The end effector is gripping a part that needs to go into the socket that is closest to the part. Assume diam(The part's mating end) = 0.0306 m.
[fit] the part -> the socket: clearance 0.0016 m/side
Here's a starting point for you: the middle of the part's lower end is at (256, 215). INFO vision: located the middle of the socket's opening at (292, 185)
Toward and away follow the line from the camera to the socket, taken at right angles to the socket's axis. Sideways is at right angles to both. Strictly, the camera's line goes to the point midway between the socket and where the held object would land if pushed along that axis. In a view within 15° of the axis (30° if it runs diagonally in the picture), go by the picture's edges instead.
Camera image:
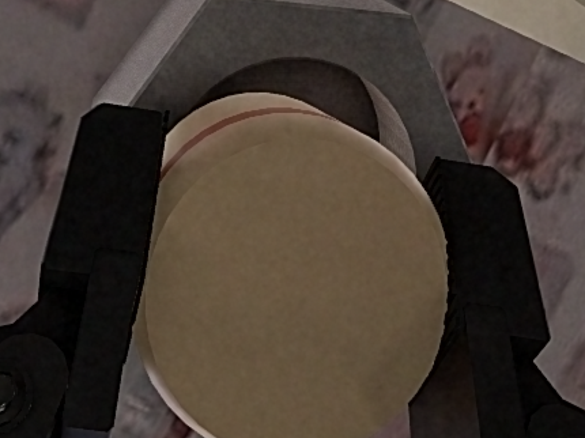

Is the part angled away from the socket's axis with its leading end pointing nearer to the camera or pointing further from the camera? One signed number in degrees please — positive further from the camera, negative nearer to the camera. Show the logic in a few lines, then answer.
Leading end at (256, 215)
30 mm back along its center line: (295, 291)
If it were straight, that would be at (300, 334)
The difference has a component of 38.9 px nearer to the camera
At about 10.55 px/mm, that's 38.9 / 10.55 = 3.7 mm
Its tail end leans asin(3.7 / 30) = 7° that way, so its leading end points further from the camera
=> 7
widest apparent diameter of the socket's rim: 261 px
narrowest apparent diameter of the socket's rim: 248 px
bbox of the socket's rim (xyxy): [163, 56, 416, 313]
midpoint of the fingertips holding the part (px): (288, 162)
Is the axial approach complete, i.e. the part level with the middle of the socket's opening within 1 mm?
no
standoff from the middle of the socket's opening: 6.3 mm
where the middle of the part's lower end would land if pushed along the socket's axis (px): (250, 198)
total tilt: 7 degrees
